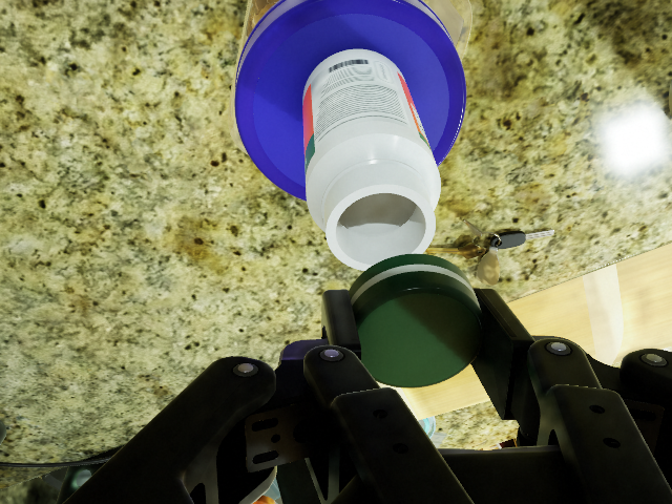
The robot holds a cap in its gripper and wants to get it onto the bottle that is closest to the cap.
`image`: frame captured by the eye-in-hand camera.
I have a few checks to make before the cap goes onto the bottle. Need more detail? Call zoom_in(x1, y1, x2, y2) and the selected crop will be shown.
zoom_in(220, 120, 530, 430)
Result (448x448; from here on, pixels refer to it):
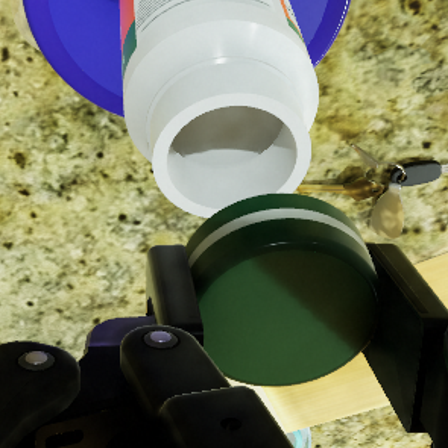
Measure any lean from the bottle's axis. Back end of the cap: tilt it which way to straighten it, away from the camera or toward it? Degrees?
Away from the camera, 6°
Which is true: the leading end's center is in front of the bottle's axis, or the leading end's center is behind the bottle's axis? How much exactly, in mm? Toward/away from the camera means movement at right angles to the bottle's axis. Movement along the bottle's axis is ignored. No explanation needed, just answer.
1.6 mm behind
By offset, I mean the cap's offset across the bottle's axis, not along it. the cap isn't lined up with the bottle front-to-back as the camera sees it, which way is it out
back, away from the camera
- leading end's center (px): (272, 270)
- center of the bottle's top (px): (231, 160)
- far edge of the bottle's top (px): (244, 217)
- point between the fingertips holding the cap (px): (268, 284)
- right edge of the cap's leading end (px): (366, 251)
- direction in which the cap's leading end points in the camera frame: [-0.04, -0.56, 0.83]
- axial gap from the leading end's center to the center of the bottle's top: 36.1 mm
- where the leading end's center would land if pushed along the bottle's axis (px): (248, 162)
